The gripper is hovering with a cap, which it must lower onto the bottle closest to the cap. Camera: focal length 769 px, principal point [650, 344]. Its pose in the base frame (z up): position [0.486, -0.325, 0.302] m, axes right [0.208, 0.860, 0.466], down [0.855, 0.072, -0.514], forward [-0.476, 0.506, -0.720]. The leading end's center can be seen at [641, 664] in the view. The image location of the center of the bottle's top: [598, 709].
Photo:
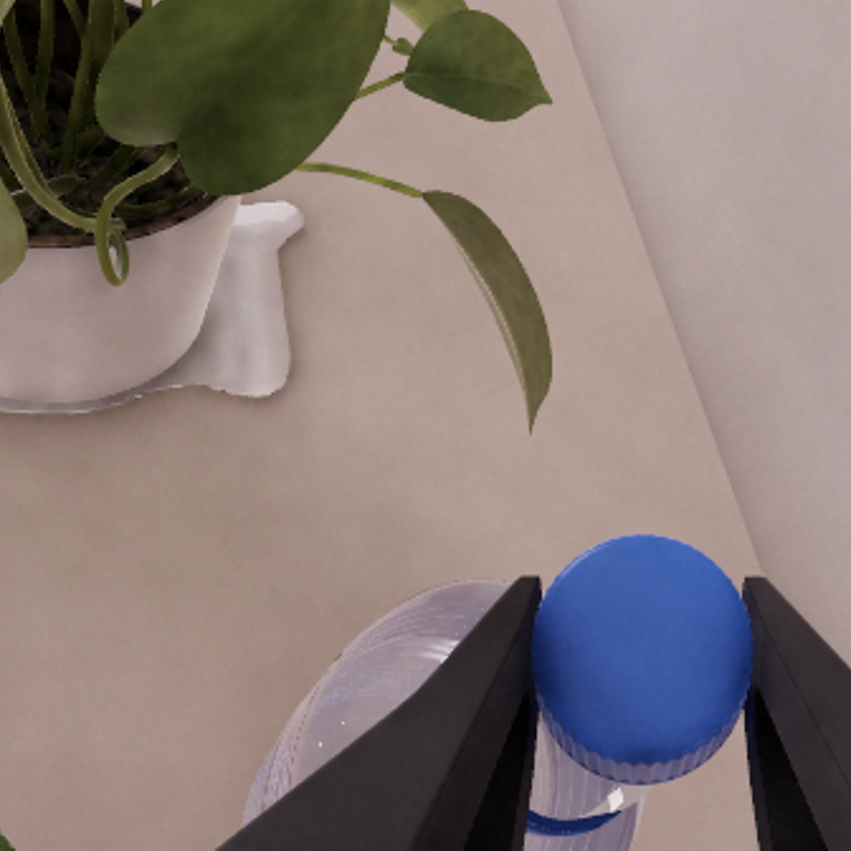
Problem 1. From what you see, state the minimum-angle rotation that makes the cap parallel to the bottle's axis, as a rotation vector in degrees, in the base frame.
[-25, 8, 0]
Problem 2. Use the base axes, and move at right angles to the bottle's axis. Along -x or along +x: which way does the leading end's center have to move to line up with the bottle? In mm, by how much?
+x, 4 mm
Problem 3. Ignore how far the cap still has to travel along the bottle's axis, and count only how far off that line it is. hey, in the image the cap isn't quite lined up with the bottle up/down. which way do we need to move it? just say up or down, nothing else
down
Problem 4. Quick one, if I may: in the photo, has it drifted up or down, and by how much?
Up, 3 mm
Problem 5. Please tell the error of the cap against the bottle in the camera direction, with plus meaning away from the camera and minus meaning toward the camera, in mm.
+4 mm
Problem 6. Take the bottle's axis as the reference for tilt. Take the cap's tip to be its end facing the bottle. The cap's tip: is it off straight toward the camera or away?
Away, by 23°.
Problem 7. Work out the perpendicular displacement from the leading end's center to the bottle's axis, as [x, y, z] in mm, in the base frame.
[3.8, -3.4, 0.0]
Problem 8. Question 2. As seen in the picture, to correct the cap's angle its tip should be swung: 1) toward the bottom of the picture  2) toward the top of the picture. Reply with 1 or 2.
2
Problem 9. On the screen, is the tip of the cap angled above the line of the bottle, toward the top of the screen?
No
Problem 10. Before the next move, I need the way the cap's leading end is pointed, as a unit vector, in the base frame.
[0.13, 0.42, -0.90]
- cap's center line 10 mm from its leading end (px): [642, 643]
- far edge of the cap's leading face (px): [731, 614]
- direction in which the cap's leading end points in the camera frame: [-0.03, 0.60, 0.80]
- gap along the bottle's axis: 9 mm
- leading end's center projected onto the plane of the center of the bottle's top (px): [614, 677]
